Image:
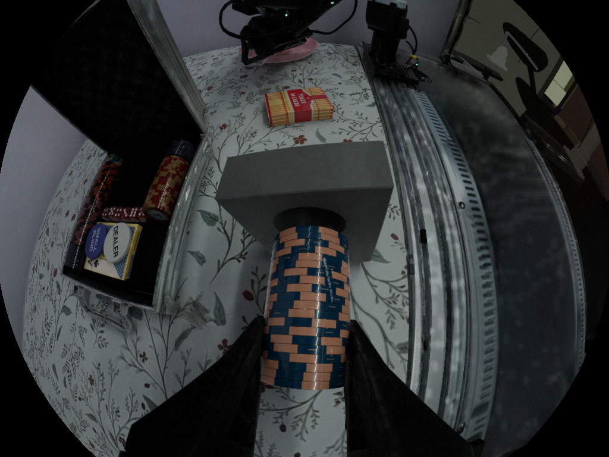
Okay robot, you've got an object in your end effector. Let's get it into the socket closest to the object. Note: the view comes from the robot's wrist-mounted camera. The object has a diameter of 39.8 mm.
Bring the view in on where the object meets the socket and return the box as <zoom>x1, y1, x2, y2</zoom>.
<zoom>170, 130, 440, 400</zoom>
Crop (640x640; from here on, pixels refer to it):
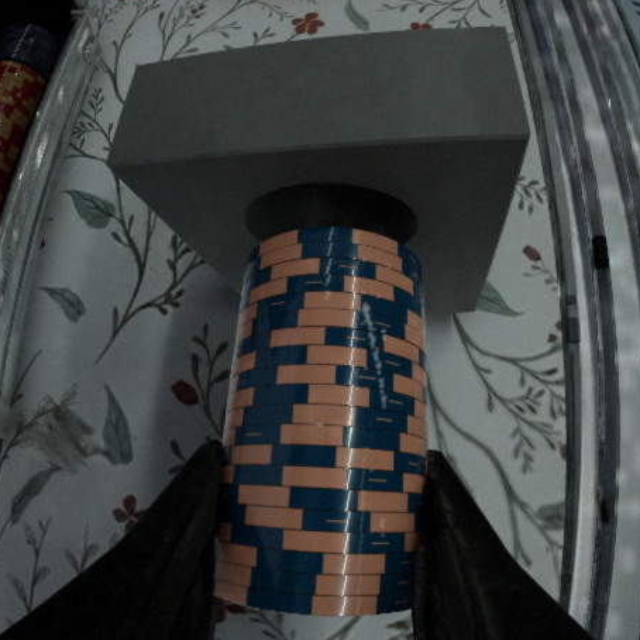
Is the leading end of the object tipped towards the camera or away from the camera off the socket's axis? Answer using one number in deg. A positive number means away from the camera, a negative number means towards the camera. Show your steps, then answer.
If it were straight, the object would be seen about 70° from end-on
It's seen about 62° from end-on
Its back end leans 70 - 62 = 8° towards the camera, so its leading end points away from the camera
=> 8
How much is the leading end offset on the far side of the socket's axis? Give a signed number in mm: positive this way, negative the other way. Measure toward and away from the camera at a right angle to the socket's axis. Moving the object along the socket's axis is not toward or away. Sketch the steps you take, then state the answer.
Leading end at (334, 275), socket at (330, 226)
Gap along the axis ≈ 12.5 mm
Pushed straight in, it lands at (336, 225)
Its miss has a component of 1.6 px towards the camera
Scale that way ≈ 1.82 px/mm
Offset = 1.6 / 1.82 = 0.9 mm
=> -0.9
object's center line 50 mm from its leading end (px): (322, 505)
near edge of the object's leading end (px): (336, 226)
